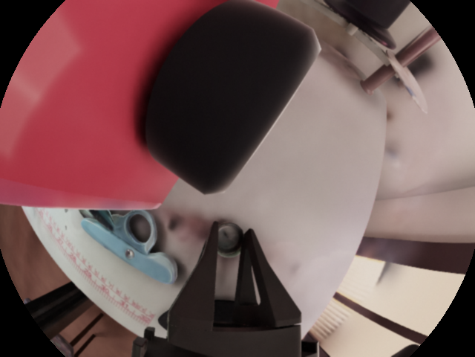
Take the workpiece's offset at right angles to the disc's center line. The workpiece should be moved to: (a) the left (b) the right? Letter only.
b
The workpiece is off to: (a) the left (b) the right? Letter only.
a
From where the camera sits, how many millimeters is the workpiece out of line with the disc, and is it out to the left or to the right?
2.0 mm, to the left
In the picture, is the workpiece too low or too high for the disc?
It's too high in the picture.
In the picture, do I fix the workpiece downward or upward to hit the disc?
Fix it downward in the picture.
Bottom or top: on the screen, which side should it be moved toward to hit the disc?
bottom
